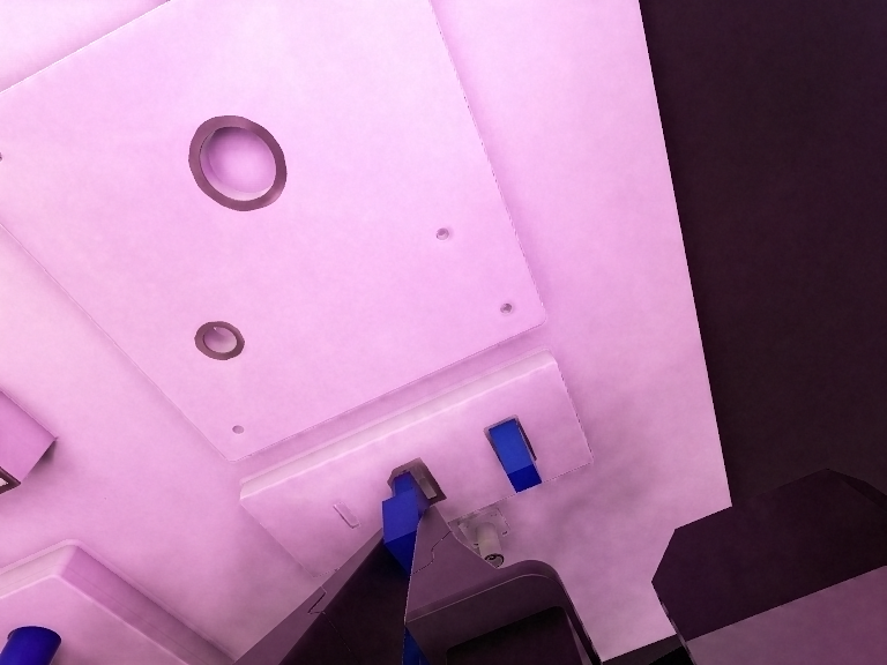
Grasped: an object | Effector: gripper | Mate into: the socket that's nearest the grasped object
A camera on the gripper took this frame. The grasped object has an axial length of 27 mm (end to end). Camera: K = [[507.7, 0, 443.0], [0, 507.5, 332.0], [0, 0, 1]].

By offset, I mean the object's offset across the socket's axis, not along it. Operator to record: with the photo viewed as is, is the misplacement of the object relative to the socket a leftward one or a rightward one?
Leftward
